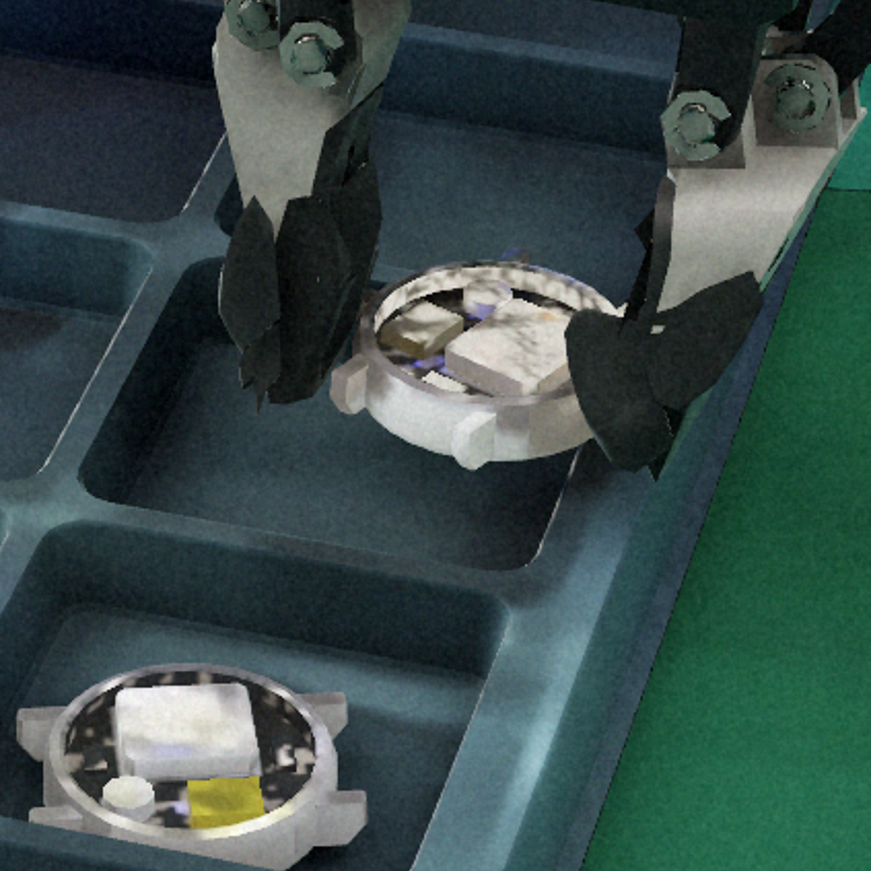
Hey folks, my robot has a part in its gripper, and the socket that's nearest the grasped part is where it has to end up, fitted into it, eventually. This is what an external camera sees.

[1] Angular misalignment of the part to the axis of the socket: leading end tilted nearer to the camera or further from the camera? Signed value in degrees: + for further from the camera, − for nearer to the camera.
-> -1
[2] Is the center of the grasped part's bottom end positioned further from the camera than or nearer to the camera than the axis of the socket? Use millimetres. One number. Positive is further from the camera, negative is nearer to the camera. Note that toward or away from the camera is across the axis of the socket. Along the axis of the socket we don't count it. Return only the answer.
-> -7.6
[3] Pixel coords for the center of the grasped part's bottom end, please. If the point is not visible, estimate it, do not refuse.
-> [489, 391]
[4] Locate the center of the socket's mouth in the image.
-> [355, 407]
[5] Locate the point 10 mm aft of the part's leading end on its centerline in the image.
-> [493, 328]
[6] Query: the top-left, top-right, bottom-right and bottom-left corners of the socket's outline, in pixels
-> [196, 252], [628, 325], [528, 576], [68, 493]
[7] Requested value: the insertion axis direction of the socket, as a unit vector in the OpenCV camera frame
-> [-0.02, 0.80, 0.60]
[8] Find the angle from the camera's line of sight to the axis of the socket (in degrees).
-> 55
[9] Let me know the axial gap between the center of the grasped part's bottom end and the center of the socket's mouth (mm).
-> 8.9
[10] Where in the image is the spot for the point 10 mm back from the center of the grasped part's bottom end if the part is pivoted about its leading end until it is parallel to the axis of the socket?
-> [492, 329]
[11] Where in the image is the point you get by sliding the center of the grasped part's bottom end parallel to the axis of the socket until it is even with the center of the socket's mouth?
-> [485, 445]
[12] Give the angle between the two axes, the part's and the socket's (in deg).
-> 1
